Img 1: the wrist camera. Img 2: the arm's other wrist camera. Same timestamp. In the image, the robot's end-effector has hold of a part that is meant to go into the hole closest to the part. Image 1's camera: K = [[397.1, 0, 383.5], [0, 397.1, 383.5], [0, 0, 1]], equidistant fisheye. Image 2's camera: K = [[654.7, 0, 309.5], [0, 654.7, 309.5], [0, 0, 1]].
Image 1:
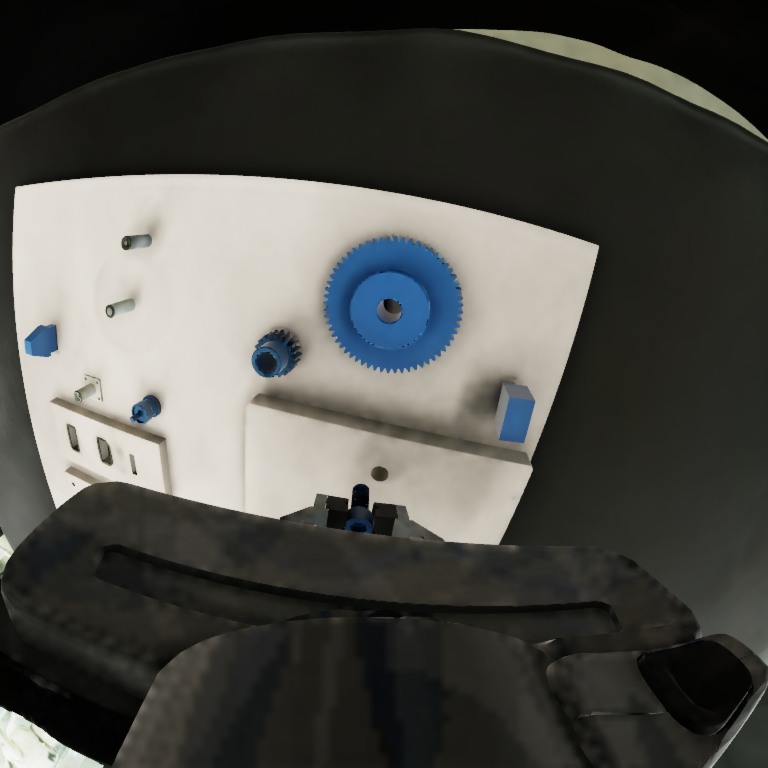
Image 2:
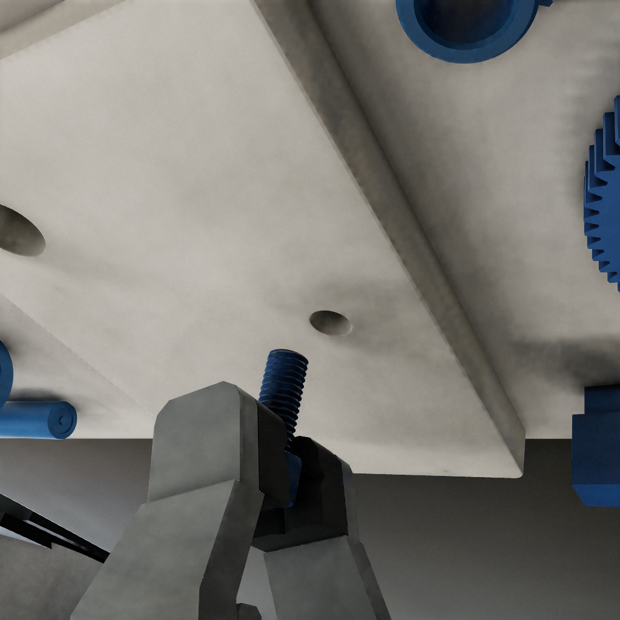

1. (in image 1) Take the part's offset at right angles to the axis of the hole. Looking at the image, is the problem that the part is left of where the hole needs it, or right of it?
It's left of it.

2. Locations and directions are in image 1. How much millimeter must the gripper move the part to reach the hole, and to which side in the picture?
7.0 mm to the right

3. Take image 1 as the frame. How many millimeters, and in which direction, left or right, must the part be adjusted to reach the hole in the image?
7.0 mm, right

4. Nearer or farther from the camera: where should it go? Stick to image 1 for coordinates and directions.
nearer

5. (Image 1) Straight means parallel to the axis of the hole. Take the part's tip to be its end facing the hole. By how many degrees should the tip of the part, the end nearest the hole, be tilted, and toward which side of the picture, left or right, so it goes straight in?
7° to the right

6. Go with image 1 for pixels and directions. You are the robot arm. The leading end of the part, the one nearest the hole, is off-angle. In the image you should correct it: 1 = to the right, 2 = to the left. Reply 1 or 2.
1
